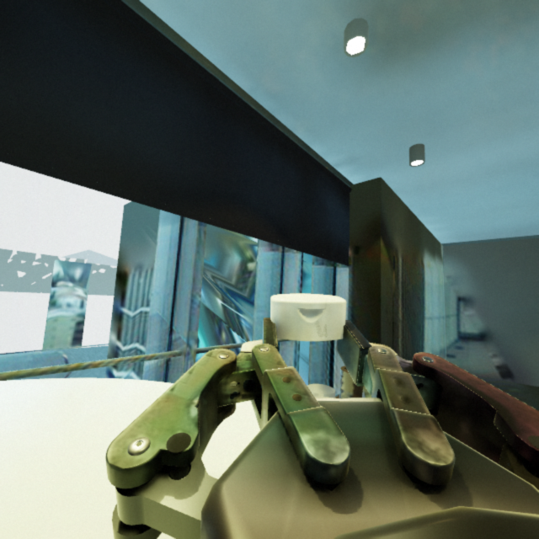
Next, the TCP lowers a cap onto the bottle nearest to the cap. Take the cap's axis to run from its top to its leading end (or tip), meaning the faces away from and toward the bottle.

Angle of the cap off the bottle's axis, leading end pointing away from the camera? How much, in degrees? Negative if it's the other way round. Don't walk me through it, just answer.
10
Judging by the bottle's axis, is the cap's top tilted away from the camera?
No
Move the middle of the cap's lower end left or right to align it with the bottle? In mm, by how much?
9.0 mm right
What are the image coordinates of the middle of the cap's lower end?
(306, 333)
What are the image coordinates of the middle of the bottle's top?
(320, 388)
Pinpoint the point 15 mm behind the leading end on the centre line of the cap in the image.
(307, 310)
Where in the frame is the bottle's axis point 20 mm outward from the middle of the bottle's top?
(320, 354)
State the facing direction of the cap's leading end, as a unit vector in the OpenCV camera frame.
[-0.02, 1.00, 0.06]
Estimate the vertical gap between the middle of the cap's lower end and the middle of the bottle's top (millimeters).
32.4
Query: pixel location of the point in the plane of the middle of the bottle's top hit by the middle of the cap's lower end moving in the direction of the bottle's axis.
(305, 387)
